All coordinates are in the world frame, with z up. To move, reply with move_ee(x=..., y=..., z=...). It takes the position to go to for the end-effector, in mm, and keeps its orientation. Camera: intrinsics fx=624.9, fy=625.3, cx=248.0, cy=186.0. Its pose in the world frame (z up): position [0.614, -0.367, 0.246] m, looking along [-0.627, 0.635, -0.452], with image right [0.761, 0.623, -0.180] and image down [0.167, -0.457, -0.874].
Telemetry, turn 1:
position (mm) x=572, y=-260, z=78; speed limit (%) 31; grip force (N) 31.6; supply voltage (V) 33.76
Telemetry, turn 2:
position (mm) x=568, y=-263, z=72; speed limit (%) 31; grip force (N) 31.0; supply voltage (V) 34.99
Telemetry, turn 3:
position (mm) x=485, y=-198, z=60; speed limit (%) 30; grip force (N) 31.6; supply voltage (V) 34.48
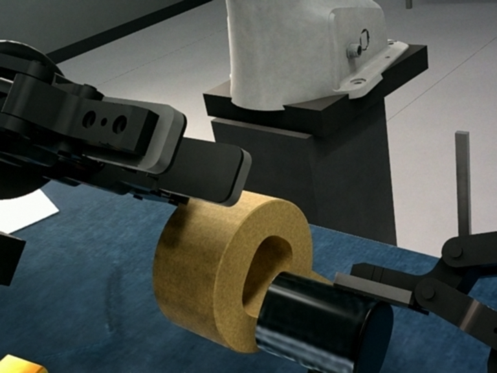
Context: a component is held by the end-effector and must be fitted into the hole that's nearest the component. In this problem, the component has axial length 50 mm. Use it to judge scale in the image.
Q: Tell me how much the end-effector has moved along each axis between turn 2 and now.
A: x=-83, y=65, z=-12
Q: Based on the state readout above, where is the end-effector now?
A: x=485, y=-198, z=60
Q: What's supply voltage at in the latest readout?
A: 34.48 V
